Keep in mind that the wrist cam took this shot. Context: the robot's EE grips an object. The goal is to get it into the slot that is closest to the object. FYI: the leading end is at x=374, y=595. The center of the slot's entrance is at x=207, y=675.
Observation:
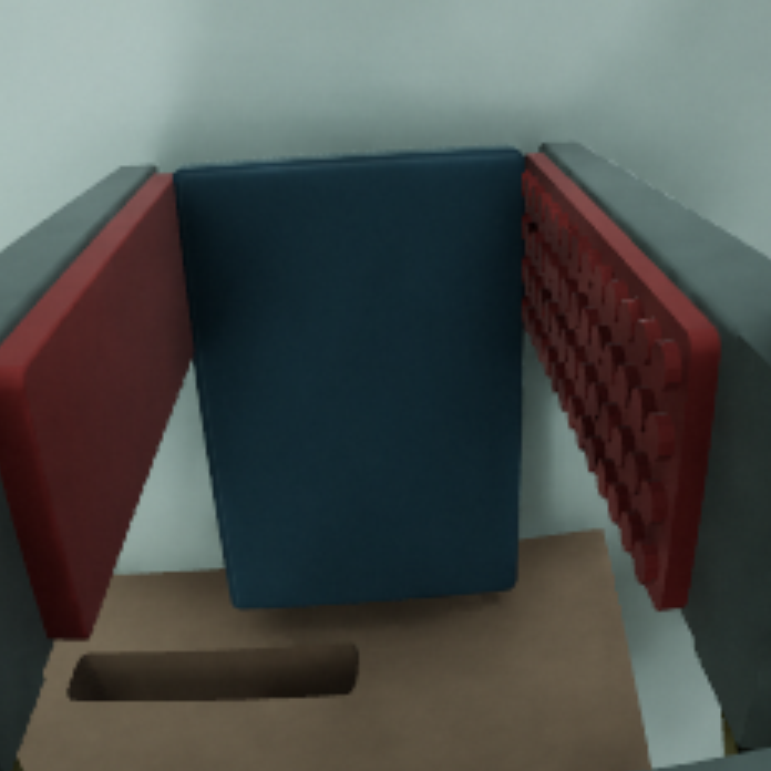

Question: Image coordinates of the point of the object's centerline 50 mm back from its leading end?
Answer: x=353, y=257
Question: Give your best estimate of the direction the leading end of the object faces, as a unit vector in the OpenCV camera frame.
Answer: [0.05, 0.94, 0.34]
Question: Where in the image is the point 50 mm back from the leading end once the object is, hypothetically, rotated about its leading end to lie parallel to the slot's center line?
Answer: x=291, y=285
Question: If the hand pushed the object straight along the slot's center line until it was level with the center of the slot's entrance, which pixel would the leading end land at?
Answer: x=382, y=625
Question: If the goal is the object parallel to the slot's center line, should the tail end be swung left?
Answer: Yes
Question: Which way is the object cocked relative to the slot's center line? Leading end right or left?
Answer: Left
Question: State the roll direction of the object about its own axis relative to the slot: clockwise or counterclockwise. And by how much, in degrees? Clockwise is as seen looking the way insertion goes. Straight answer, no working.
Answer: Counterclockwise, 7 degrees
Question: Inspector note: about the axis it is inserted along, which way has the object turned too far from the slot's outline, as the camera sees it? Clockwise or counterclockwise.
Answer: counterclockwise
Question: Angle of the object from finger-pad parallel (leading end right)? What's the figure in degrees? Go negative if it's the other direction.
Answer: 0
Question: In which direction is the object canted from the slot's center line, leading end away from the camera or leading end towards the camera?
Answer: Towards
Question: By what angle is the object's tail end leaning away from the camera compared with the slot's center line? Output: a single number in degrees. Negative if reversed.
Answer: +4
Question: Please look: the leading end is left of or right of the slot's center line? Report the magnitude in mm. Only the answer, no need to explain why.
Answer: Right, 27 mm
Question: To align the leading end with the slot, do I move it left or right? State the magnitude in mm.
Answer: Left, 27 mm
